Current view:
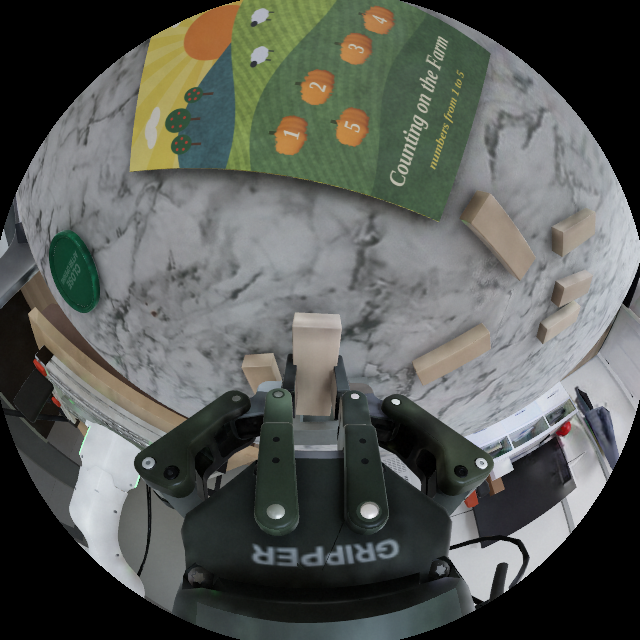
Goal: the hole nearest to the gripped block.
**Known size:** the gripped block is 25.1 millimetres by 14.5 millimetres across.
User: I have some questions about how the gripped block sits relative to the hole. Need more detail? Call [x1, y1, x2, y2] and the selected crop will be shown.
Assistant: [240, 310, 410, 480]
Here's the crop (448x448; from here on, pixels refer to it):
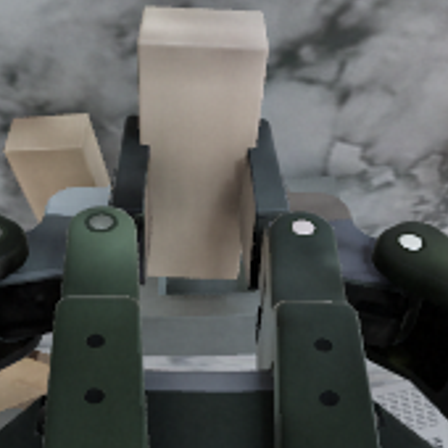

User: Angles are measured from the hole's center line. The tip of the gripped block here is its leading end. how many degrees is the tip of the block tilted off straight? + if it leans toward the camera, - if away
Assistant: +4°

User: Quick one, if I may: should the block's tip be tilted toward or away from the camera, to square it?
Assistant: Away

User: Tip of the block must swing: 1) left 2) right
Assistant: 2

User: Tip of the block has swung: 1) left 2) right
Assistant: 1

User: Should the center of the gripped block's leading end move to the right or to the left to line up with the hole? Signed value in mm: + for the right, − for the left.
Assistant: 4

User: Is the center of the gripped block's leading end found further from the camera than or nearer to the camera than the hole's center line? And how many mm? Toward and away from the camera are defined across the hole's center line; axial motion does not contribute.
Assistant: nearer, 6 mm

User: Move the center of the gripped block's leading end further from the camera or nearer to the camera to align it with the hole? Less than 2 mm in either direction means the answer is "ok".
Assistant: further
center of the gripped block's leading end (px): [191, 258]
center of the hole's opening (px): [207, 268]
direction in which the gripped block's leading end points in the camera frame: [-0.05, 0.86, 0.51]
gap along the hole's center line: 16 mm
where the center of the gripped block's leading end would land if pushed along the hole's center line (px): [197, 286]
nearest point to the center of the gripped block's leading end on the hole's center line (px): [202, 239]
